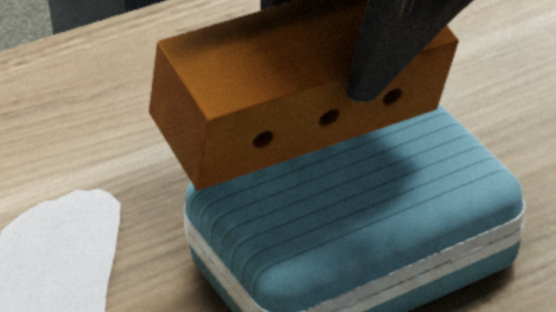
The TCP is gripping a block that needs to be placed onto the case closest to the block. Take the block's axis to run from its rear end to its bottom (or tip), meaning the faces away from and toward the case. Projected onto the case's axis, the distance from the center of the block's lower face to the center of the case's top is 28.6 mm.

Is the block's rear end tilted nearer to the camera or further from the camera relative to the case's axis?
nearer
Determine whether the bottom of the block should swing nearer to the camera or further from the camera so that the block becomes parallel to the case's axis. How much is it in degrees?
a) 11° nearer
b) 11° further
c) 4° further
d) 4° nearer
a
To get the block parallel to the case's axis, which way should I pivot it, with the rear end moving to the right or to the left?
left
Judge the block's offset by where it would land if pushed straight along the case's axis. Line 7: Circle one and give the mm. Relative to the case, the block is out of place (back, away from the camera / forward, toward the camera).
Back, away from the camera, 7 mm
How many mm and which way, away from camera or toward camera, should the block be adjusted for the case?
7 mm toward the camera.
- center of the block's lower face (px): [295, 111]
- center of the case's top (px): [353, 180]
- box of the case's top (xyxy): [188, 89, 520, 284]
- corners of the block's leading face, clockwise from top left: [147, 112], [384, 38], [437, 110], [196, 192]
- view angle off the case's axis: 50°
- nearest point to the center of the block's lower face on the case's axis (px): [352, 121]
